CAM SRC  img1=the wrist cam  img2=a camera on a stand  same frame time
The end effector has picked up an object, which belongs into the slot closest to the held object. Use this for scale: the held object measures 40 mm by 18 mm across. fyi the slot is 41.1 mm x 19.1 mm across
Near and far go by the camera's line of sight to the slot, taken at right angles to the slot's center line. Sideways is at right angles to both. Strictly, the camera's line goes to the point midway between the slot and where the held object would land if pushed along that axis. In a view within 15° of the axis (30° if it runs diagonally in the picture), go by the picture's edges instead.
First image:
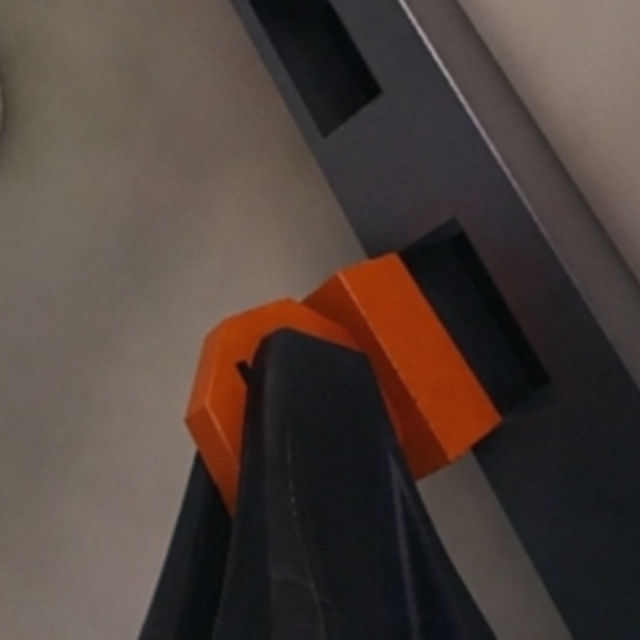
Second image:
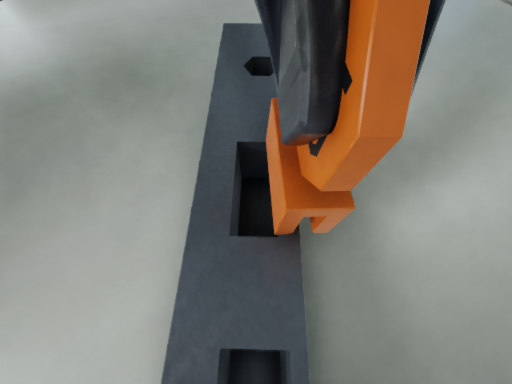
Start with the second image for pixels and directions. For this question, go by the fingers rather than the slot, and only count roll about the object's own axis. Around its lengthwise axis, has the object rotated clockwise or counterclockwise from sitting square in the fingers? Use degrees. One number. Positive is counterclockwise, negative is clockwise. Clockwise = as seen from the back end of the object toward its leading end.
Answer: 2.6
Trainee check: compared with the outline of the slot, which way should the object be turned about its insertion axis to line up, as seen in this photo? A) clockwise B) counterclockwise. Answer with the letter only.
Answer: A
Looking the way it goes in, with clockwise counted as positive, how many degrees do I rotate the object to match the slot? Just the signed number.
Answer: +4.4
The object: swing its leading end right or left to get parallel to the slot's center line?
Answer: right
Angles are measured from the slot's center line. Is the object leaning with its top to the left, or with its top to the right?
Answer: Top to the right
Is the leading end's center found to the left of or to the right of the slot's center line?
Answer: right
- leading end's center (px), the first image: [418, 351]
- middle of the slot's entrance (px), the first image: [469, 324]
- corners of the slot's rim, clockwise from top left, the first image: [388, 258], [455, 216], [562, 400], [484, 433]
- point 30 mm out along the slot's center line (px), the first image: [398, 364]
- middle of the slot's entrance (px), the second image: [258, 183]
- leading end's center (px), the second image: [293, 181]
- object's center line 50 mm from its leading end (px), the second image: [353, 36]
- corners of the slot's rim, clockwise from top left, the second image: [237, 141], [282, 142], [285, 237], [229, 235]
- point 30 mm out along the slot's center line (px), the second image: [259, 127]
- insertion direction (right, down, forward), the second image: [0.00, 0.46, 0.89]
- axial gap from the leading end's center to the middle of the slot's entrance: 2 mm
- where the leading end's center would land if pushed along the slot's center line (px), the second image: [292, 184]
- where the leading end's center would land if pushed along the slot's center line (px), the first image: [423, 349]
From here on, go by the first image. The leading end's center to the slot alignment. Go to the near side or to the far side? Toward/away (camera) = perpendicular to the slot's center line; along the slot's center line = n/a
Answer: near side
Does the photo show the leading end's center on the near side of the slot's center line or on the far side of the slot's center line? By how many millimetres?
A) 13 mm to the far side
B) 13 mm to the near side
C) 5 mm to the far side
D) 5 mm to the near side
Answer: A
